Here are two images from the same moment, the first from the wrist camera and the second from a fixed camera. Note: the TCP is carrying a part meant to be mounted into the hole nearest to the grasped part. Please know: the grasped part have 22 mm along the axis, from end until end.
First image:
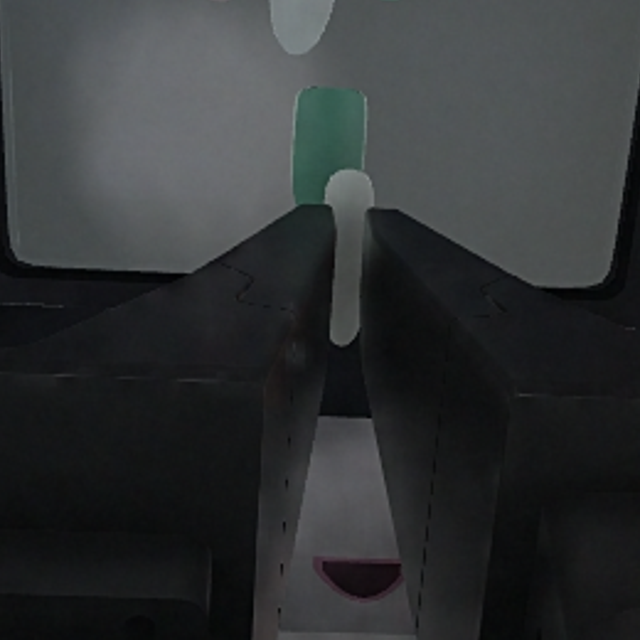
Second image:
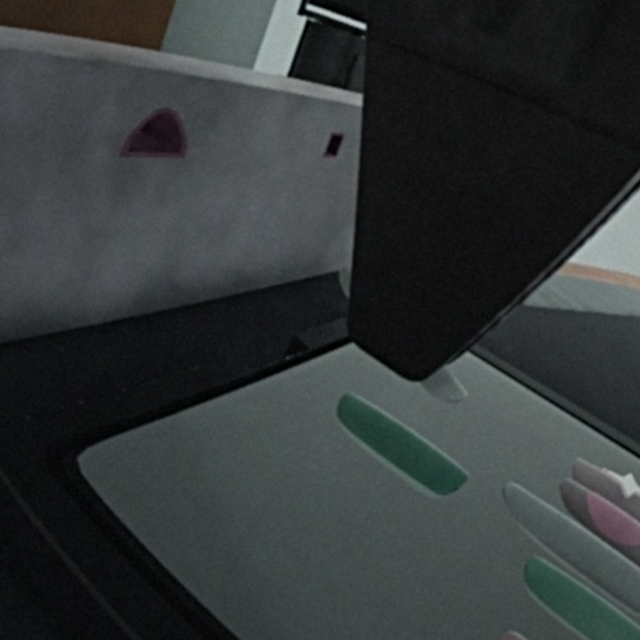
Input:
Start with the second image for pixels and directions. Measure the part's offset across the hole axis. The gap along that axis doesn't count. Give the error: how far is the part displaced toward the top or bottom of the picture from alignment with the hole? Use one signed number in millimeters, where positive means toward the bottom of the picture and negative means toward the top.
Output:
+3 mm
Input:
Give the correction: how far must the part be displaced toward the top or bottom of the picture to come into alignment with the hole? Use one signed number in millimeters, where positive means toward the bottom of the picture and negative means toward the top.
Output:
-3 mm
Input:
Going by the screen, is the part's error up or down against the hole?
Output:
The error is down on the screen.
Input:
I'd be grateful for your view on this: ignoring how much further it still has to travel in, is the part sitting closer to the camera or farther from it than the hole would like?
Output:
farther
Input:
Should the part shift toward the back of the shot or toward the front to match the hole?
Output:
Toward the front
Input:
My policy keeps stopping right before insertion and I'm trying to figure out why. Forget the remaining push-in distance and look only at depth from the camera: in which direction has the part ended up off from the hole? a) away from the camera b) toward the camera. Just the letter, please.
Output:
a
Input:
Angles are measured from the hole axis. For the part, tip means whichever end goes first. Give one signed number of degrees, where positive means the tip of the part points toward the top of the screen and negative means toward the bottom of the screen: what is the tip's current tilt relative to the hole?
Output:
14.8
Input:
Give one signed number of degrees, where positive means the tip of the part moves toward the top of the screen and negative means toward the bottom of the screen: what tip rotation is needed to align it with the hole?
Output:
-14.8
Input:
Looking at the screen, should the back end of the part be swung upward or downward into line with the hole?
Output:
upward
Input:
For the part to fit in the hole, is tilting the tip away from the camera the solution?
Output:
Yes
